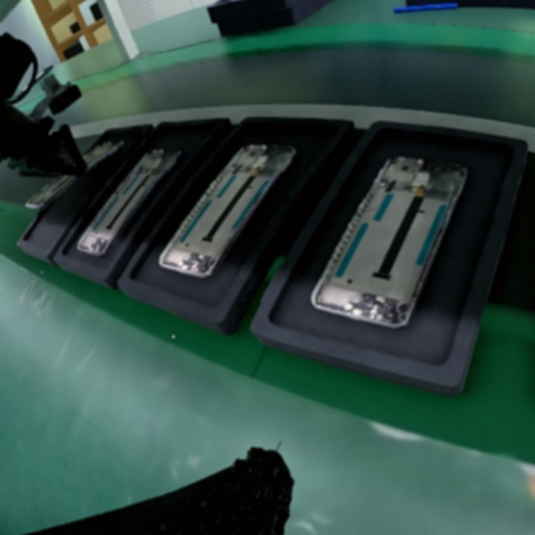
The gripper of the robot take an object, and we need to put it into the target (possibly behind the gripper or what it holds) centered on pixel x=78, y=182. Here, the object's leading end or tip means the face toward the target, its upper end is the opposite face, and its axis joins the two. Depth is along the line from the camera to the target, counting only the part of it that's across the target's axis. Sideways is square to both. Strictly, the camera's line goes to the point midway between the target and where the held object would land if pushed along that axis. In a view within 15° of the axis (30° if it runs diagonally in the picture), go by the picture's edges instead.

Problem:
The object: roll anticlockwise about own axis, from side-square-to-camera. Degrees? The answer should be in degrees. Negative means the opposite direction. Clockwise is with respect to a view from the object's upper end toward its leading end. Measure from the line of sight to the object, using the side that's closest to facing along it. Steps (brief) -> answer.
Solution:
Across its leading end, its midline runs from [33, 209] to [114, 145]
Square to the camera, that would run from [30, 206] to [120, 146]
So it's rolled about 22° anticlockwise
So: +22

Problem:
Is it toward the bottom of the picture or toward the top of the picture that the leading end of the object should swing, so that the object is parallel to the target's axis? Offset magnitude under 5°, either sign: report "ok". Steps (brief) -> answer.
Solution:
Leading end at [74, 174]
10 mm back along its center line: [72, 169]
If it were straight, that would be at [71, 170]
The difference has a component of 1.6 px toward the top of the picture
At about 0.69 px/mm, that's 1.6 / 0.69 = 2.3 mm
Its upper end leans asin(2.3 / 10) = 13° that way, so its leading end points toward the bottom of the picture
So: Up

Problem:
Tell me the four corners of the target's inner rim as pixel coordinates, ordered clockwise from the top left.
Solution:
[105, 133], [145, 128], [49, 249], [22, 239]

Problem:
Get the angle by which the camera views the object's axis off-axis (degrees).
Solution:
77

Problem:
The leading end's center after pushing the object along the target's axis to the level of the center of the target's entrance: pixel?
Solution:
[82, 184]

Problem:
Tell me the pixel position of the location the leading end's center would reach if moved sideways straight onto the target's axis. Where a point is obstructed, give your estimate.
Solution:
[71, 172]
